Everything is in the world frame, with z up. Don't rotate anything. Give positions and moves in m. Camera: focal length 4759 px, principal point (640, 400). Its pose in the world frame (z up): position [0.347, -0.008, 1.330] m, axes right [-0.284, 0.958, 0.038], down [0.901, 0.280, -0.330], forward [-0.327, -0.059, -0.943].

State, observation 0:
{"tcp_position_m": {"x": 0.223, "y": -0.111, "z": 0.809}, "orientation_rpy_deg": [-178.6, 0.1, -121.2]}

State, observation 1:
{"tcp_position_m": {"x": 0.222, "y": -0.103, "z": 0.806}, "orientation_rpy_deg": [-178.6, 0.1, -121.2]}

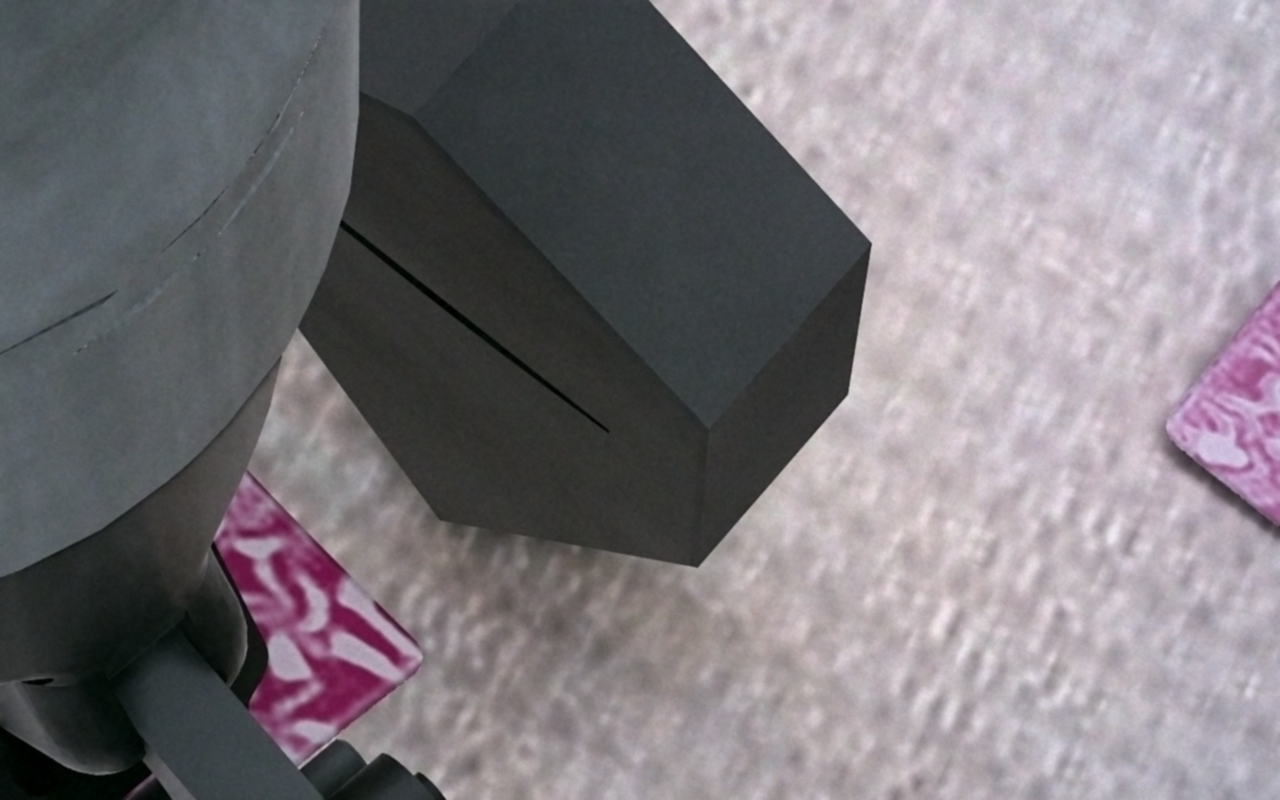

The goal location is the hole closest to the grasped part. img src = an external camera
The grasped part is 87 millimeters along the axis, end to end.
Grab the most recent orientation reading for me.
[-178.6, 0.1, -121.2]
